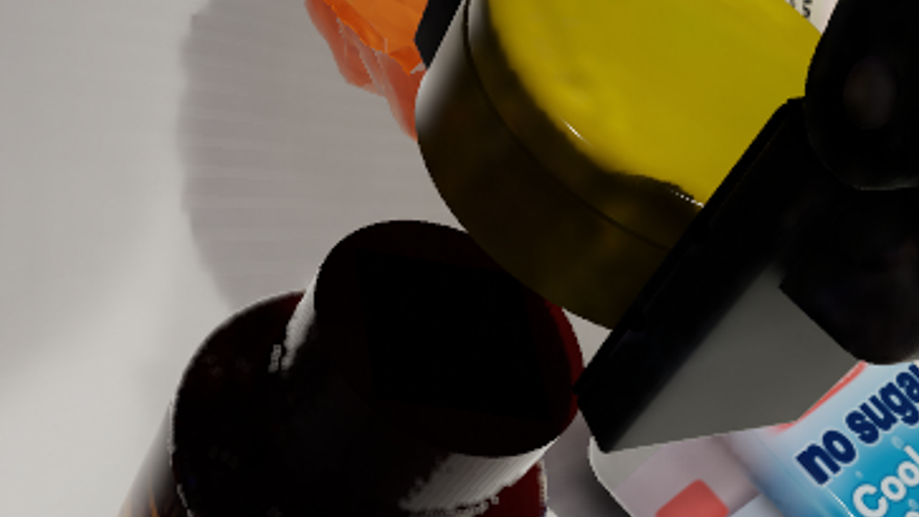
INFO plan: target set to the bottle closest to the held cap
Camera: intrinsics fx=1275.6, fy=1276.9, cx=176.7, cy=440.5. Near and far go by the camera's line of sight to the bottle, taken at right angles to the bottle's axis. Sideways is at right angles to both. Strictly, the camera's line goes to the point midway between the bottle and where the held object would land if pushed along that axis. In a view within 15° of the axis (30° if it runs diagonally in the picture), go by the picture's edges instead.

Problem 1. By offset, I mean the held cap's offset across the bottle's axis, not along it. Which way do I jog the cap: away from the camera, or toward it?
toward

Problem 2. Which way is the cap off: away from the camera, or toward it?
away

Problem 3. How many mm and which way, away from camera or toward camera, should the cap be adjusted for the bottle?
3.3 mm toward the camera.

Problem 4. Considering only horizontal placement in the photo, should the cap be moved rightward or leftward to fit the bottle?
It should be moved leftward.
